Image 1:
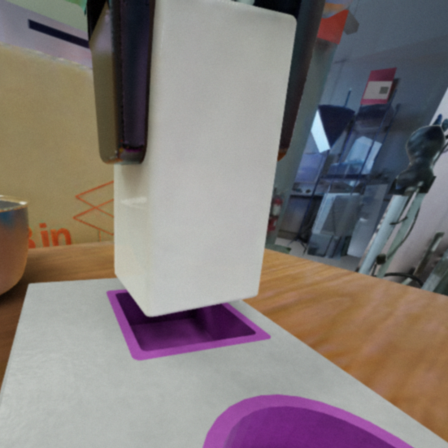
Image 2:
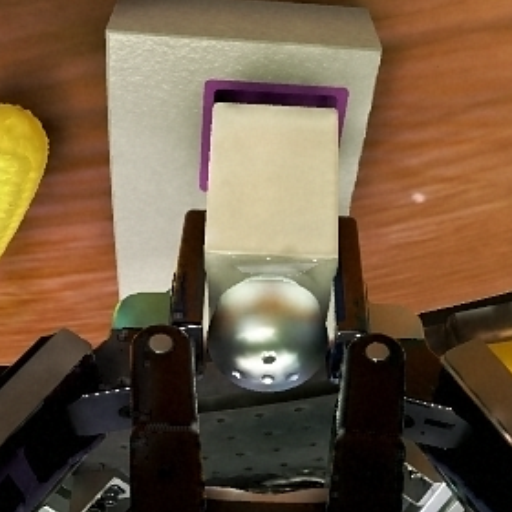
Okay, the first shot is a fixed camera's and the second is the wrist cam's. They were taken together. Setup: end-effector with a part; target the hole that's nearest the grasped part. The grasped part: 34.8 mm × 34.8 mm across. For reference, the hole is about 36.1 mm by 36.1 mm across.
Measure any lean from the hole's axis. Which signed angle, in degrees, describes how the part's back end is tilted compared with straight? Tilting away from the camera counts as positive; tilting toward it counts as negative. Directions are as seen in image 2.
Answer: -2°
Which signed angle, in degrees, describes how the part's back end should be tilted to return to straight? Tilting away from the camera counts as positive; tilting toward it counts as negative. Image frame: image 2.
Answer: +2°
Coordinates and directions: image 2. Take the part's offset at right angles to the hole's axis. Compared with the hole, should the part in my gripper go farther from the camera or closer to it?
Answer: It should go farther from the camera.
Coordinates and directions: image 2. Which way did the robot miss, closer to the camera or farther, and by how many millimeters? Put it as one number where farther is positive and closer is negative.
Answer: -2.2 mm
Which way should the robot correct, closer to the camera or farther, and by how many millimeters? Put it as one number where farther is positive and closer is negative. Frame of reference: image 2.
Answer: +2.2 mm
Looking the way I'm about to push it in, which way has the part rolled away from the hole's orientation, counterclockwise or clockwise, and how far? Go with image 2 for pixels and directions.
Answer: Counterclockwise, 3°.
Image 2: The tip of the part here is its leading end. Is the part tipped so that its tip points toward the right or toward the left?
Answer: Its tip points toward the right.
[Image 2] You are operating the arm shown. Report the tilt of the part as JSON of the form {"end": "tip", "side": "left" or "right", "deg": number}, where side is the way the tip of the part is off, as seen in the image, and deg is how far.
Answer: {"end": "tip", "side": "right", "deg": 3}
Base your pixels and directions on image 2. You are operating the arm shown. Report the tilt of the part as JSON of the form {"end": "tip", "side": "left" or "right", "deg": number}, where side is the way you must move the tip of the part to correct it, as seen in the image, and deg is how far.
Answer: {"end": "tip", "side": "left", "deg": 3}
